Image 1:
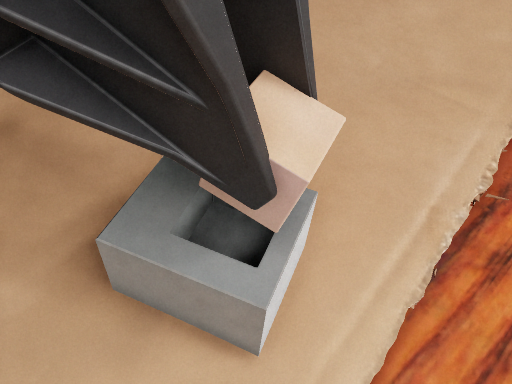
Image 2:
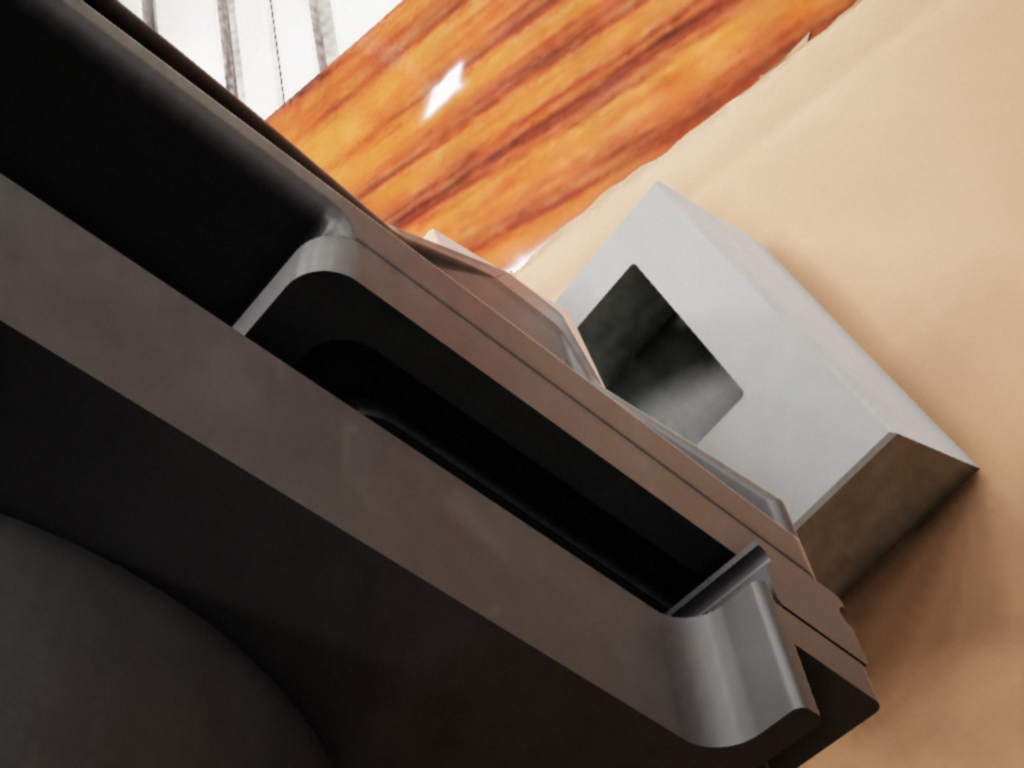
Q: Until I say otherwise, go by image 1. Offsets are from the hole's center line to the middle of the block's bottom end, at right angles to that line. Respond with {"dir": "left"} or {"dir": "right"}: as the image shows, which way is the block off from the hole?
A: {"dir": "right"}
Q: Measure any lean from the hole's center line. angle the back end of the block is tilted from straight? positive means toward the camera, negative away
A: +7.2°
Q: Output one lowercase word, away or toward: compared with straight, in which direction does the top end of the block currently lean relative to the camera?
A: toward
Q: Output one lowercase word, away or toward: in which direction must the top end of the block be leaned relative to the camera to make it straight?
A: away
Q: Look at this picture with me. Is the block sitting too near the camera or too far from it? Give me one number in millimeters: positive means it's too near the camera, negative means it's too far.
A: -10.5 mm
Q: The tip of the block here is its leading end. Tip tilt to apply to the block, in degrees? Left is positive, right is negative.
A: -11.9°
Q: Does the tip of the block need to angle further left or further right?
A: Further right
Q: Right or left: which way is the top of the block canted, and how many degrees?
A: Right, 11.9 degrees
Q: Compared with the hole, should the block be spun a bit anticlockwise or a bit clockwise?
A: anticlockwise
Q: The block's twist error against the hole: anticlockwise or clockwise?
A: The twist error is clockwise.
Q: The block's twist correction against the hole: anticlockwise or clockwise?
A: The twist correction is anticlockwise.
